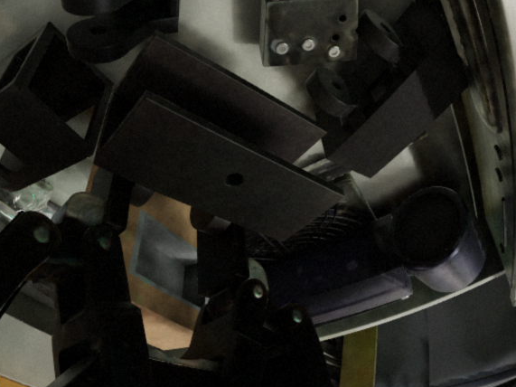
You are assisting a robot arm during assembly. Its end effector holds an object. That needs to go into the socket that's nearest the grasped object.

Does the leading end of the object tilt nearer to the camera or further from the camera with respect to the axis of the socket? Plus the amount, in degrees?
14° further
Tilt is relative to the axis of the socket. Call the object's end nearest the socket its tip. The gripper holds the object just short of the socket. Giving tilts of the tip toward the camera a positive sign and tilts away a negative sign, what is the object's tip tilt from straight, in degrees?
-14°
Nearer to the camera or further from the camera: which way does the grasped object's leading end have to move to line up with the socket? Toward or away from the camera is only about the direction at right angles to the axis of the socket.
further
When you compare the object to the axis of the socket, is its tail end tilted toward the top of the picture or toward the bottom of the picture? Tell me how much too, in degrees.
12° up
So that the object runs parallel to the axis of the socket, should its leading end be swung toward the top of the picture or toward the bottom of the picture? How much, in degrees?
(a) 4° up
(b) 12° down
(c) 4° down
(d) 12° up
d
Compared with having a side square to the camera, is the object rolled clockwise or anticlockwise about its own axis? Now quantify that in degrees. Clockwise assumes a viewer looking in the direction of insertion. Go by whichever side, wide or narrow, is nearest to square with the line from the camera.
35° anticlockwise
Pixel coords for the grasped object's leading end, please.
(161, 205)
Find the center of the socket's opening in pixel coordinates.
(175, 265)
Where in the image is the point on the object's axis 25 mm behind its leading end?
(199, 172)
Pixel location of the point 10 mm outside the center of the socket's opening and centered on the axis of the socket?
(195, 259)
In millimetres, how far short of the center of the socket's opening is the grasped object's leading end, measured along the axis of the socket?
9.0 mm
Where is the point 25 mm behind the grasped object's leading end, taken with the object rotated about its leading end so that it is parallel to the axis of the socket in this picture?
(215, 183)
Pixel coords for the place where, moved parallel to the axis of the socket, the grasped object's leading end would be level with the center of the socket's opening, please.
(144, 212)
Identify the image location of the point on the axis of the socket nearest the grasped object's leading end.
(193, 260)
